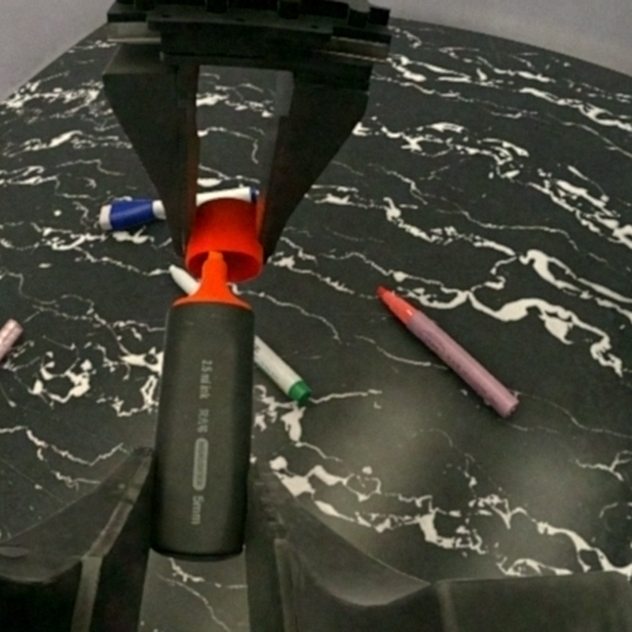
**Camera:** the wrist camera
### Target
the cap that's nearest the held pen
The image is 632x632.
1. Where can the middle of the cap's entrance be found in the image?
(223, 266)

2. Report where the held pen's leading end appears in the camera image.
(215, 251)

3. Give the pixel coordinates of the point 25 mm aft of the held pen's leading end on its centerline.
(211, 310)

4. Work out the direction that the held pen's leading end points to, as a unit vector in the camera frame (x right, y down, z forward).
[0.05, -0.91, 0.42]

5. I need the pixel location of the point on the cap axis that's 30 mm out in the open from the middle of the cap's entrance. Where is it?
(219, 332)

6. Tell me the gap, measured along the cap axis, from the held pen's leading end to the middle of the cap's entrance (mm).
2.9

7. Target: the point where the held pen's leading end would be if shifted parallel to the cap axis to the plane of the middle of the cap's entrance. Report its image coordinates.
(216, 245)

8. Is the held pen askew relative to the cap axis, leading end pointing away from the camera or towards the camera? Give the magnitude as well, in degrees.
4.6 degrees towards

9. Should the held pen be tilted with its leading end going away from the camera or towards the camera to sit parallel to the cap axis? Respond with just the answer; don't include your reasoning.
Away

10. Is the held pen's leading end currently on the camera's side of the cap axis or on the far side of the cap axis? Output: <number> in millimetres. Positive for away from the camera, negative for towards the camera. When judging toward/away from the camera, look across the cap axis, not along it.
-10.1

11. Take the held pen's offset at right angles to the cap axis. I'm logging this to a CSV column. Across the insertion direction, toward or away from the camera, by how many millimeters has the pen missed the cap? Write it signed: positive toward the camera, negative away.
10.1

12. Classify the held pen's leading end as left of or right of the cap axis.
Left

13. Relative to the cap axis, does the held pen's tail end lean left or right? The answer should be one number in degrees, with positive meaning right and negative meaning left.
0.4
